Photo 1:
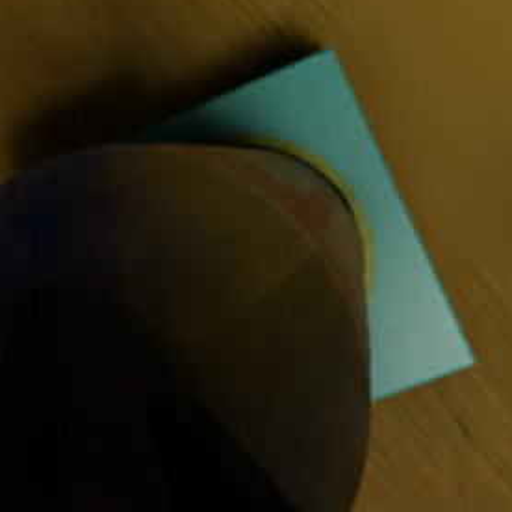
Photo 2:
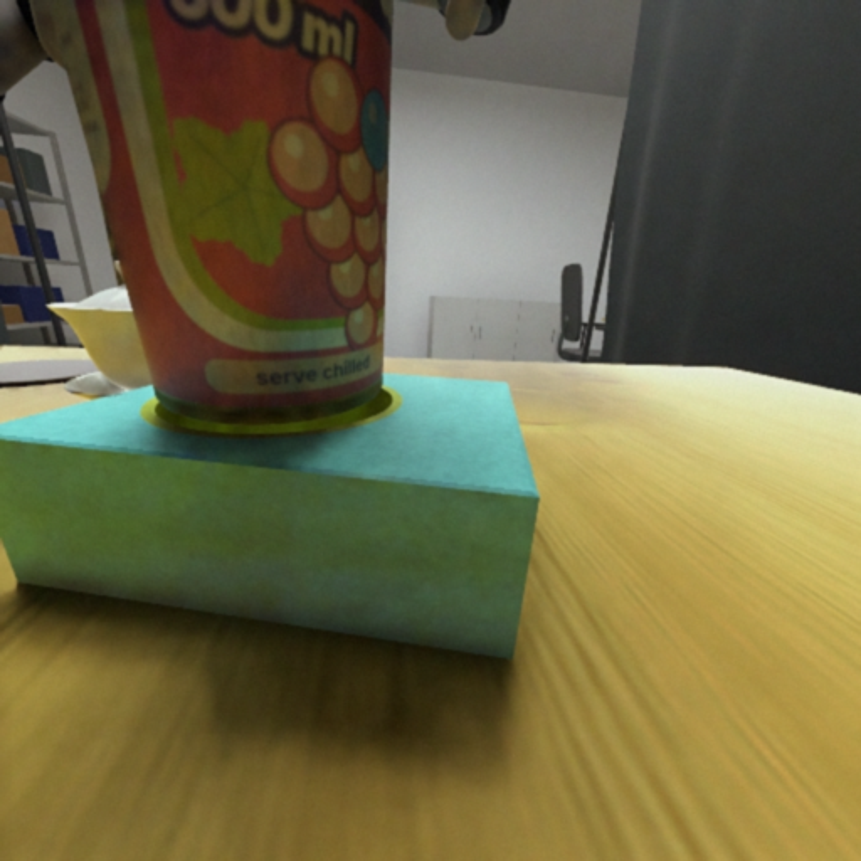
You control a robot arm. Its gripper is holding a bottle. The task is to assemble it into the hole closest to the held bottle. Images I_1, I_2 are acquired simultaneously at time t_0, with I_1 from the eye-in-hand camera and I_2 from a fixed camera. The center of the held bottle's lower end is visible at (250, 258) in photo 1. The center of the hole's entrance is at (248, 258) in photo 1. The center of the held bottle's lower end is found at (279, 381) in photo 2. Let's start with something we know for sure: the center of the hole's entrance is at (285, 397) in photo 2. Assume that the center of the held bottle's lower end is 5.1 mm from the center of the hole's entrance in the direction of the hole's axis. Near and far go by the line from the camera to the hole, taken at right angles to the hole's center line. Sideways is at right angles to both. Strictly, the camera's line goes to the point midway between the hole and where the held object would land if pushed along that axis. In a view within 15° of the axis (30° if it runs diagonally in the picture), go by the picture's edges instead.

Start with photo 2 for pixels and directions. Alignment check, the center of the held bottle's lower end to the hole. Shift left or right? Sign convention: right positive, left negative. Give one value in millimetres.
+1.3

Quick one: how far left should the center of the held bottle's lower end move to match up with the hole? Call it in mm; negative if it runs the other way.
-1.3

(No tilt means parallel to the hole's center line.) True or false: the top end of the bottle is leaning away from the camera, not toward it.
False

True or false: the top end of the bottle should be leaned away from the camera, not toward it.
True

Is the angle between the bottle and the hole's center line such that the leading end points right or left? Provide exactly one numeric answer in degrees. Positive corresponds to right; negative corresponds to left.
+1
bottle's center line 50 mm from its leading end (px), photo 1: (223, 285)
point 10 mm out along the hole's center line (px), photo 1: (246, 265)
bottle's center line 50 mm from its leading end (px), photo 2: (259, 198)
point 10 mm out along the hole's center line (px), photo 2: (283, 366)
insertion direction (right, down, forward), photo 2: [-0.05, 0.94, 0.33]
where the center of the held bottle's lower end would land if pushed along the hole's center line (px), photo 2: (281, 397)
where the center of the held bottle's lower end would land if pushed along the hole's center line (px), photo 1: (251, 254)

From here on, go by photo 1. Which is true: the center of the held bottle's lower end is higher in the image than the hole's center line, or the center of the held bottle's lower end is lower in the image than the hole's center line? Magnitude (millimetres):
higher, 1.0 mm

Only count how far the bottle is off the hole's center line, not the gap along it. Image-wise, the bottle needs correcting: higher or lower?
Lower
